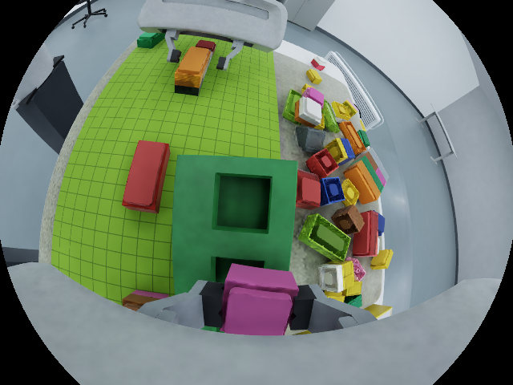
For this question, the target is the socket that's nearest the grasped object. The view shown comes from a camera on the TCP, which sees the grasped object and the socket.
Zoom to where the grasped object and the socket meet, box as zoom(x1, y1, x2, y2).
zoom(180, 200, 330, 350)
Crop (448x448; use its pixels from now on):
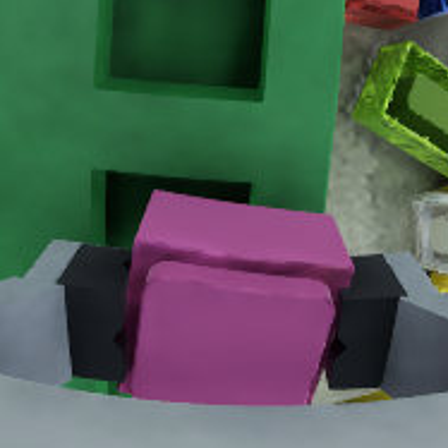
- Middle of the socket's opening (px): (169, 249)
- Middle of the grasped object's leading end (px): (229, 278)
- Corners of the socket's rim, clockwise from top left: (91, 168), (257, 182), (243, 319), (91, 304)
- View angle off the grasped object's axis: 32 degrees
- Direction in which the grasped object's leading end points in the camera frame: [0.01, 0.00, 1.00]
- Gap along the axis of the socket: 11.0 mm
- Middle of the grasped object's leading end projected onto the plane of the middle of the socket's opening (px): (229, 252)

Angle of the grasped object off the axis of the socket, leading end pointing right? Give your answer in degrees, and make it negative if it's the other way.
1

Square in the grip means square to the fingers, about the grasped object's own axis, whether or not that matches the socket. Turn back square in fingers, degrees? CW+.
-7°

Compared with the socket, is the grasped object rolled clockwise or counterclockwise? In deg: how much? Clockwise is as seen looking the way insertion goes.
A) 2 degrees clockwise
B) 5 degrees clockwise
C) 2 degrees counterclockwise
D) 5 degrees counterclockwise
B

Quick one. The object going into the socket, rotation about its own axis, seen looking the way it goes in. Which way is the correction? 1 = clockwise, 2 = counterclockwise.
2

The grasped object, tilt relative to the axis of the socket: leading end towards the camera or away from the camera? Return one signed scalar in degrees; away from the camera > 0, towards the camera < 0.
-2

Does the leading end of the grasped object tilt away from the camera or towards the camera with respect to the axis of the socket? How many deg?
Towards, 2 degrees

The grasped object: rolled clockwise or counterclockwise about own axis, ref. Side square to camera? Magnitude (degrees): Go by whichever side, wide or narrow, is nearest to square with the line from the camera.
Clockwise, 8 degrees
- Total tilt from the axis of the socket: 2 degrees
